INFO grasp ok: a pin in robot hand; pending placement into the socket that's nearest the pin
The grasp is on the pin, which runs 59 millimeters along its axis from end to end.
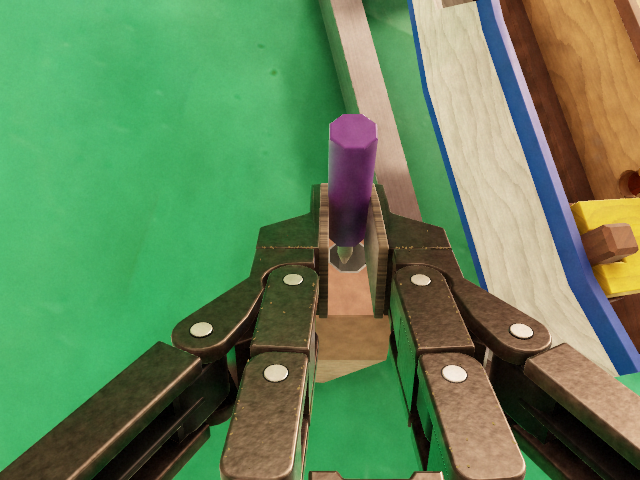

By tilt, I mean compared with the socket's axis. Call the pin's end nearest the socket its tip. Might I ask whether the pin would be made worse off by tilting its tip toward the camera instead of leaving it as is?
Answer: No

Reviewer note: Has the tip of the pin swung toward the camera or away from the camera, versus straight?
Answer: The tip has swung 5° away from the camera.

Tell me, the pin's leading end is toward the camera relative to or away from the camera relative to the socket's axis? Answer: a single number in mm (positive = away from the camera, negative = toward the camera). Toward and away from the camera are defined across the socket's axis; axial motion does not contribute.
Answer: -10.9
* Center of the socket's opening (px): (348, 255)
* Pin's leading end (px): (344, 261)
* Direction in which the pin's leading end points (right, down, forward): [0.00, 0.54, 0.84]
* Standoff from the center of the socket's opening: 11.7 mm
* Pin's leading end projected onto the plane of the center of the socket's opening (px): (342, 282)
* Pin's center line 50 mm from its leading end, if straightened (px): (352, 142)
